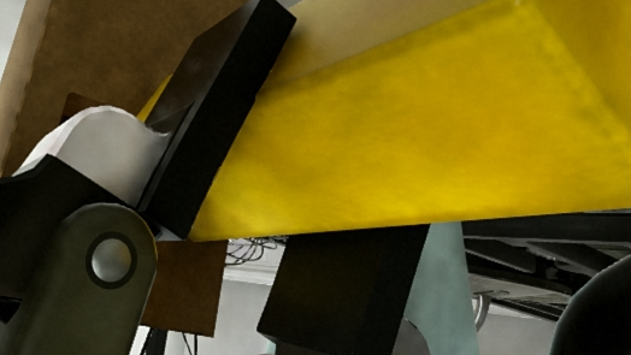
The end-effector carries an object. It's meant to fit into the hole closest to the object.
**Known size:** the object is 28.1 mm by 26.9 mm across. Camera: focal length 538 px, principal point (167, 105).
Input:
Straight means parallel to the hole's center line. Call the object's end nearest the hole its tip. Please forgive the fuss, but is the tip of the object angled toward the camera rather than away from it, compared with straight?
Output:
Yes
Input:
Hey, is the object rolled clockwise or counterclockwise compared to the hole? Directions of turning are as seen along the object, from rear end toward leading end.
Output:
clockwise
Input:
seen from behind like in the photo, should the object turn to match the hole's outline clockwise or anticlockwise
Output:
anticlockwise
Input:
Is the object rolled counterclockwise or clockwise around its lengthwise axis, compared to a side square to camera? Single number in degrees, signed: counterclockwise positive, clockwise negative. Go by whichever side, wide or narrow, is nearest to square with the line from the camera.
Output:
33
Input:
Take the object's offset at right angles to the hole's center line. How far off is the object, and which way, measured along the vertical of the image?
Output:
1 mm toward the top
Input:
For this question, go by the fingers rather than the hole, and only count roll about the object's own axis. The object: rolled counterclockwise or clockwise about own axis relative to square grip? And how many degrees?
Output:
6° clockwise
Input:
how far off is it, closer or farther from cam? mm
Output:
farther, 13 mm
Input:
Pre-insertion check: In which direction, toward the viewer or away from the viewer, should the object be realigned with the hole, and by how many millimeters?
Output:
Toward the viewer, 13 mm
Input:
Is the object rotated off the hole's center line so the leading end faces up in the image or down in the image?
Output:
down
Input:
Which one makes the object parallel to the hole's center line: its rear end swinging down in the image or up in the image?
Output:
down
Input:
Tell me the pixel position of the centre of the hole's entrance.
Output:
(115, 173)
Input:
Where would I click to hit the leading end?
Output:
(179, 157)
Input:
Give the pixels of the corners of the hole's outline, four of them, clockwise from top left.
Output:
(68, 90), (185, 131), (161, 255), (31, 224)
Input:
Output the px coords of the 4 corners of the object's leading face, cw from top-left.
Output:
(166, 75), (245, 154), (193, 244), (101, 160)
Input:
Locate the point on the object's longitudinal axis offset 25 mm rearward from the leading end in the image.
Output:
(250, 134)
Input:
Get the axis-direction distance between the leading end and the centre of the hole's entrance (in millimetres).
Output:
8
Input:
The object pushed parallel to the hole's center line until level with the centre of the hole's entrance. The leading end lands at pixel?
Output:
(163, 160)
